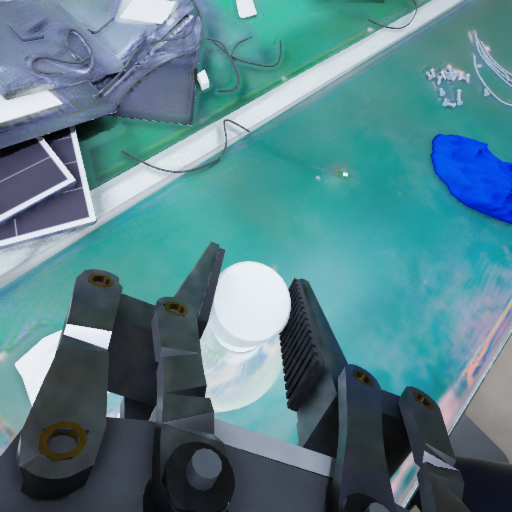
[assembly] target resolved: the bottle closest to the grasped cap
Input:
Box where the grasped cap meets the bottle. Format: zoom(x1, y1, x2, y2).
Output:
zoom(160, 240, 300, 380)
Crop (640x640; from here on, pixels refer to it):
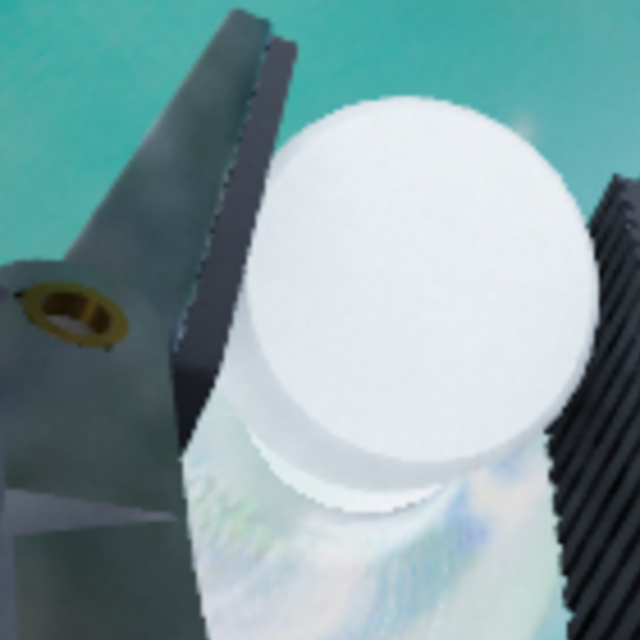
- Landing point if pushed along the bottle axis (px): (341, 396)
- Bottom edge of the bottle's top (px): (362, 513)
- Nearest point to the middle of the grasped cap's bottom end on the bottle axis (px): (409, 296)
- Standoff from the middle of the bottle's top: 37.7 mm
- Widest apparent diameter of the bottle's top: 248 px
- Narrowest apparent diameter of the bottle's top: 240 px
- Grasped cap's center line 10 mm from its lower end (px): (405, 291)
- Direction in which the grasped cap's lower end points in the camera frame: [-0.26, 0.29, 0.92]

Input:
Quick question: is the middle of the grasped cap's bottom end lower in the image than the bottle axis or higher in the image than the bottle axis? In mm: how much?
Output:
1.3 mm lower

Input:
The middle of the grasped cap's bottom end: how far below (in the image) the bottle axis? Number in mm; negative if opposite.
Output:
1.3
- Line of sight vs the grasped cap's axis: 16 degrees
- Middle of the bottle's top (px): (365, 386)
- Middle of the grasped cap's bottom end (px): (380, 307)

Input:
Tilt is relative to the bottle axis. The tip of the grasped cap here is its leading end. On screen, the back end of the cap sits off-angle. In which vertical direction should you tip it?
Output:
Up

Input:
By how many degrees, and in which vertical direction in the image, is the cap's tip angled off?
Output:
7° up
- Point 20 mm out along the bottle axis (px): (386, 342)

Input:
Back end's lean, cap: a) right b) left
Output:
a
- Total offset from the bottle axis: 3.1 mm
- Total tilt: 10 degrees
